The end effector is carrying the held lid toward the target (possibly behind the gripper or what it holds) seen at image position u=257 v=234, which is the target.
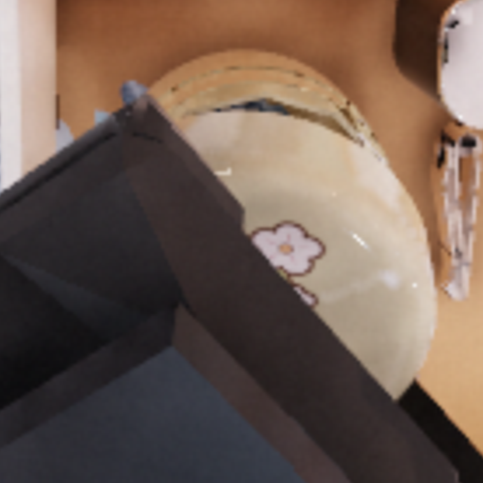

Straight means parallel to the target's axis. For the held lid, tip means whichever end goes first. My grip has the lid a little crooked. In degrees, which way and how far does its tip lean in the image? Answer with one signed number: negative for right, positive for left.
-14°
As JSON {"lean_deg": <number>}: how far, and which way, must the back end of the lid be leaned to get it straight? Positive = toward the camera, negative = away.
{"lean_deg": 12}
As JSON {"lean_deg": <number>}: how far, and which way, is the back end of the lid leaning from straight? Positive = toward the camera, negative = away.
{"lean_deg": -12}
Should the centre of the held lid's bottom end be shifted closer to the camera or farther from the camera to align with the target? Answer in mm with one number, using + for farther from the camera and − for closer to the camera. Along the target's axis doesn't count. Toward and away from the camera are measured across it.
3.1
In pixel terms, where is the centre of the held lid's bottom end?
[249, 262]
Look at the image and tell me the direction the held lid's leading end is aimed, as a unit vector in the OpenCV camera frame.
[0.10, -0.45, 0.89]
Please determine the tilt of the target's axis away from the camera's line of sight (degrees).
25
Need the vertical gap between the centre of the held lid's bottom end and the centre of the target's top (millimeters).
18.9
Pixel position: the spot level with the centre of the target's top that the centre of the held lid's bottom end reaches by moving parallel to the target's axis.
[241, 226]
